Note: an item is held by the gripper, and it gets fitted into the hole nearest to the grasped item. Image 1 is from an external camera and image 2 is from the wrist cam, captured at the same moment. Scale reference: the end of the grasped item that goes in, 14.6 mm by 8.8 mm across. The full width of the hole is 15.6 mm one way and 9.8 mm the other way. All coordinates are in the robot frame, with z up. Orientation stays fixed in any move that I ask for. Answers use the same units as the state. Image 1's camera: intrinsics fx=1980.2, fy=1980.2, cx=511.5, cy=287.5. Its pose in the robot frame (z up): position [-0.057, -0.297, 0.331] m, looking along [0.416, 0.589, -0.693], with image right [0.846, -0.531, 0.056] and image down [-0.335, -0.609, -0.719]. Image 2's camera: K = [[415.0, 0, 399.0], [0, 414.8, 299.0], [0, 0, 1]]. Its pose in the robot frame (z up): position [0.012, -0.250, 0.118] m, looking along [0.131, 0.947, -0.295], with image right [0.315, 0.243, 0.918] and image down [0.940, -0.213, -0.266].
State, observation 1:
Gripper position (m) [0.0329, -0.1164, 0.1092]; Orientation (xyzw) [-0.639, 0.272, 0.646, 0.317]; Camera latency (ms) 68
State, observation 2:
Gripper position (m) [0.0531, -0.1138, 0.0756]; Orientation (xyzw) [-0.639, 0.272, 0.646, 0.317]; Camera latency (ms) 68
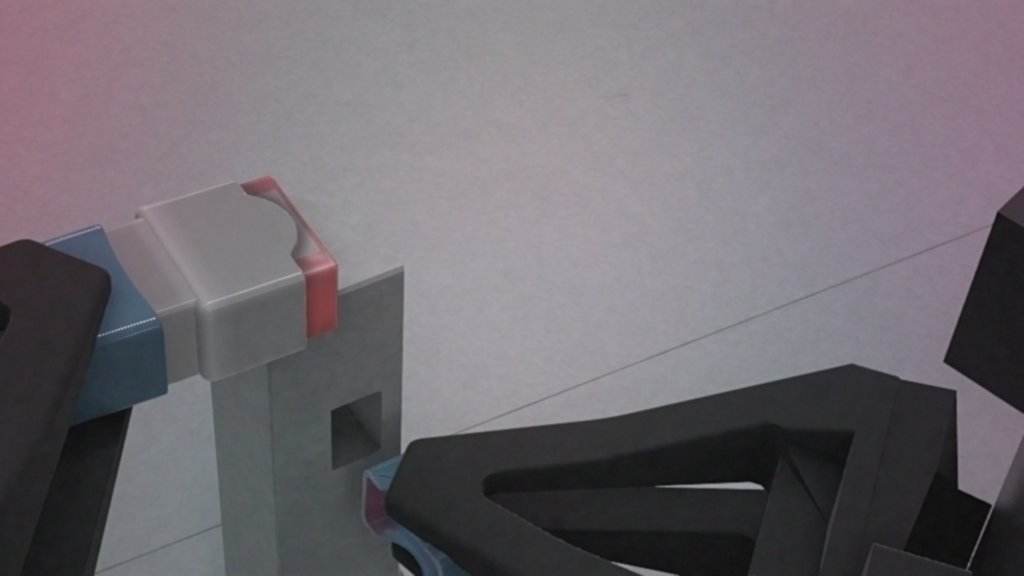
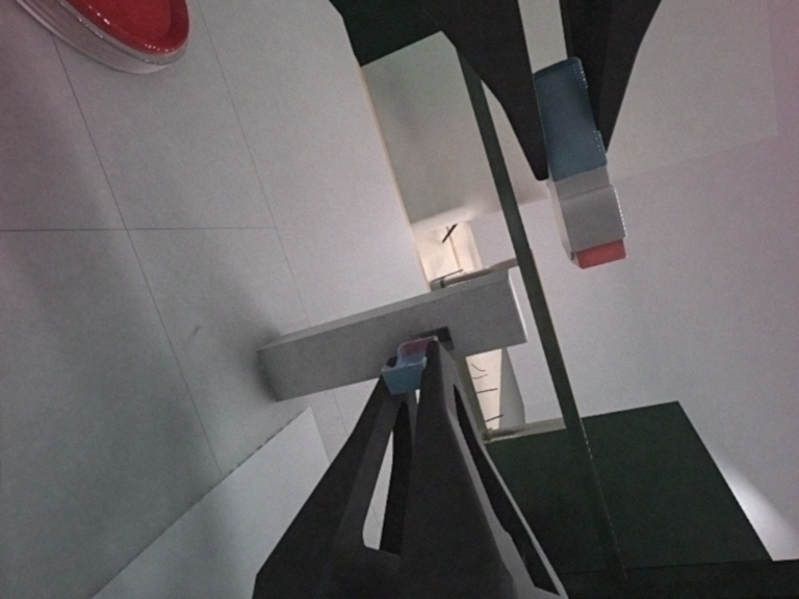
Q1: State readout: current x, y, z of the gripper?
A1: [0.0531, -0.1138, 0.0756]
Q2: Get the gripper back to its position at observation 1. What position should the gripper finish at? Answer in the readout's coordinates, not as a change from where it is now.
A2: [0.0329, -0.1164, 0.1092]
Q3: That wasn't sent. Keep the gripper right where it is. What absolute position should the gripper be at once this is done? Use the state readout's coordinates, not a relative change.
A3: [0.0531, -0.1138, 0.0756]
